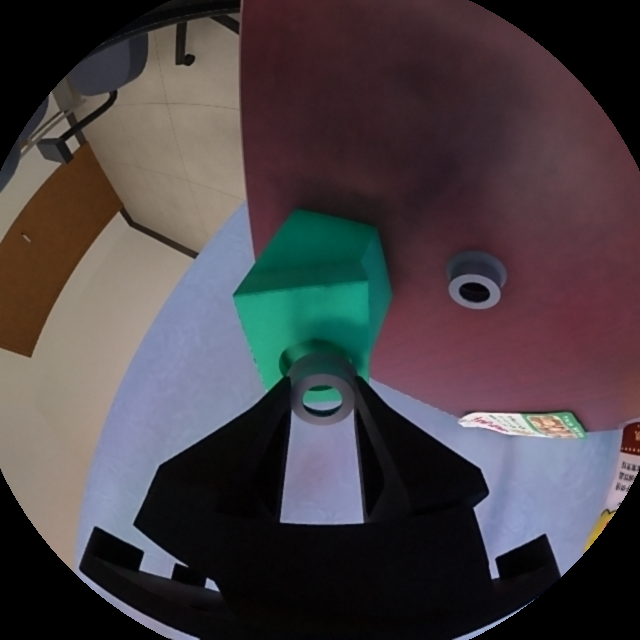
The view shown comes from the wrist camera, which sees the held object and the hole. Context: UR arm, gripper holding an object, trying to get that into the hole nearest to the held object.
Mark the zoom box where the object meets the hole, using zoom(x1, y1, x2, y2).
zoom(240, 280, 410, 450)
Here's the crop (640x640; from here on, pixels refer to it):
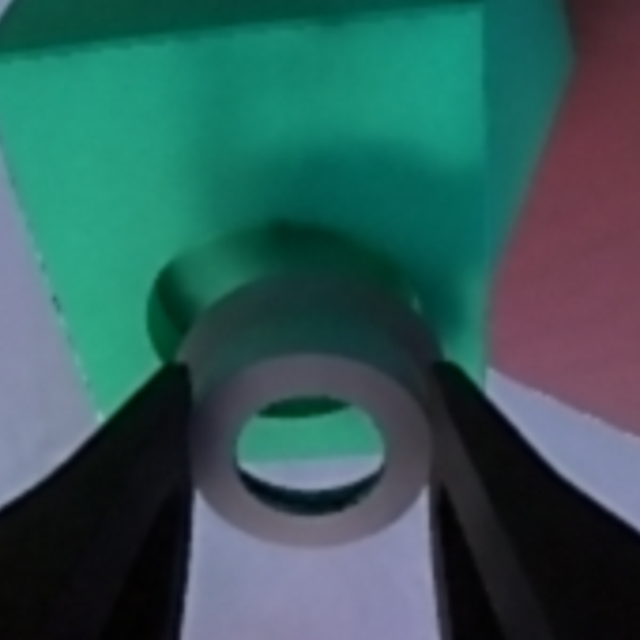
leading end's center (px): (310, 393)
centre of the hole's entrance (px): (283, 329)
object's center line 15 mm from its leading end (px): (309, 458)
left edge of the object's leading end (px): (173, 387)
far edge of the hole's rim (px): (282, 418)
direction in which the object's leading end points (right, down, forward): [0.02, -0.31, 0.95]
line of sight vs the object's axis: 33°
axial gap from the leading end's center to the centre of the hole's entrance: 7.8 mm
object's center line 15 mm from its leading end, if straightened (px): (309, 479)
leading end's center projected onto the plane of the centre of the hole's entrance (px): (311, 352)

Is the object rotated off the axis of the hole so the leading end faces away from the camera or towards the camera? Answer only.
away

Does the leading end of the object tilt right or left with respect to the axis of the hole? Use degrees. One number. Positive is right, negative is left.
0

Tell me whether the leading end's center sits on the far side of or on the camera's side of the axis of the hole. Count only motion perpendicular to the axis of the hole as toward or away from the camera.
far side

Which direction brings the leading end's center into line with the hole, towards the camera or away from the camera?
towards
